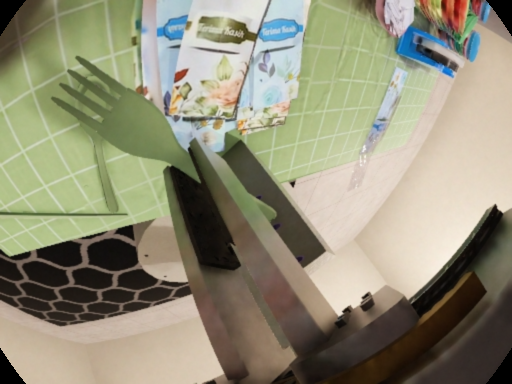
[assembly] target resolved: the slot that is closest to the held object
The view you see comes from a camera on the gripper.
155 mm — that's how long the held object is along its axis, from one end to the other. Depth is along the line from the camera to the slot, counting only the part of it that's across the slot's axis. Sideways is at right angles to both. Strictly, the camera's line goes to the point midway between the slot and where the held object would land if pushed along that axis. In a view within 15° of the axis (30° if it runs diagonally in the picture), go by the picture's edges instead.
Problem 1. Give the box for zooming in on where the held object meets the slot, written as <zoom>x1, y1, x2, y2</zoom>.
<zoom>220, 160, 320, 260</zoom>
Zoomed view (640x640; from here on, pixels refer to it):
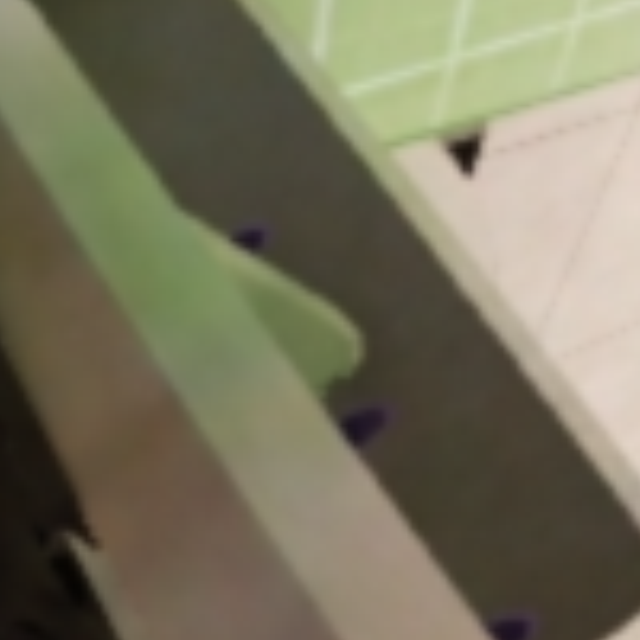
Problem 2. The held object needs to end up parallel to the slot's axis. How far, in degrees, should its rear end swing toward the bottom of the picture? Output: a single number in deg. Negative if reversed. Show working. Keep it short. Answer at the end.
Leading end at [333, 379]
10 mm back along its center line: [294, 354]
If it were straight, that would be at [296, 358]
The difference has a component of 2.8 px toward the top of the picture
At about 8.67 px/mm, that's 2.8 / 8.67 = 0.3 mm
Its rear end leans asin(0.3 / 10) = 2° that way, so its leading end points toward the bottom of the picture
=> 2
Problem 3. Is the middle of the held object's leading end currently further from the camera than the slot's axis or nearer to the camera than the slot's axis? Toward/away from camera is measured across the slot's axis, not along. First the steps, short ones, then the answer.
Leading end at [333, 379], slot at [337, 444]
Gap along the axis ≈ 18.5 mm
Pushed straight in, it lands at [390, 412]
Its miss has a component of 32.6 px nearer to the camera
Scale that way ≈ 6.62 px/mm
Offset = 32.6 / 6.62 = 4.9 mm
=> nearer
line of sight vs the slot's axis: 27°
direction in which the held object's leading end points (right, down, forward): [0.51, 0.39, 0.77]
